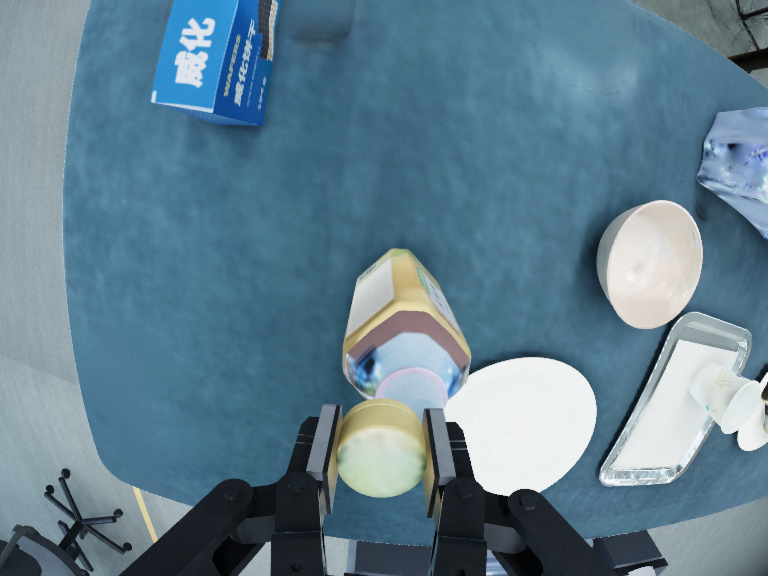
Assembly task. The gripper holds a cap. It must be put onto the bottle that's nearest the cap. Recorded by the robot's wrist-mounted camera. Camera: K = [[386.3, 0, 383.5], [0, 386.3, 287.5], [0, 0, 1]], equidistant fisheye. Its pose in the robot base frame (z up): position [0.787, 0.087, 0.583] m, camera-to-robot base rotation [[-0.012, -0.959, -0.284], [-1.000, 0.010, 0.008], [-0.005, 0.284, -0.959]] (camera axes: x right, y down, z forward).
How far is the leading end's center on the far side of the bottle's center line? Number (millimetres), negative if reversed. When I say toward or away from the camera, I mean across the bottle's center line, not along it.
-6.1
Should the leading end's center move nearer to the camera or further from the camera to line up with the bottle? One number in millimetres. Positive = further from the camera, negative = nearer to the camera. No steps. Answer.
6.1
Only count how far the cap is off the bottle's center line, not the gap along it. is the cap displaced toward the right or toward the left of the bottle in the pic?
toward the left
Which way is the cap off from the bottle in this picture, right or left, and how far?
Left, 13.7 mm
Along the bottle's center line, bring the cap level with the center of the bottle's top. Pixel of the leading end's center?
(381, 414)
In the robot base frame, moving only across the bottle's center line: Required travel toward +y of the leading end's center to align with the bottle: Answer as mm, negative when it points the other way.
-13.9
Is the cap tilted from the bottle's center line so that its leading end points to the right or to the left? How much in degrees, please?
0.6° left
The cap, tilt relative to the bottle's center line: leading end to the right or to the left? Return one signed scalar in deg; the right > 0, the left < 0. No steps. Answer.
-0.6
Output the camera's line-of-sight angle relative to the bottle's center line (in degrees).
37.0
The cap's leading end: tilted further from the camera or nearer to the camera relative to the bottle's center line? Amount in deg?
6.6° further
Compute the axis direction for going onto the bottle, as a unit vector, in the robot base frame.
[0.00, 0.00, -1.00]
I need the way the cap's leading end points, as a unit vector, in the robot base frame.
[-0.11, 0.01, -0.99]
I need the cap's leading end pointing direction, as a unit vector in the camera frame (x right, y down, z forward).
[0.00, -0.17, 0.99]
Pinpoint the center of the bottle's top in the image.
(414, 424)
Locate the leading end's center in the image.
(381, 434)
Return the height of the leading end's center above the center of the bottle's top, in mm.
13.2
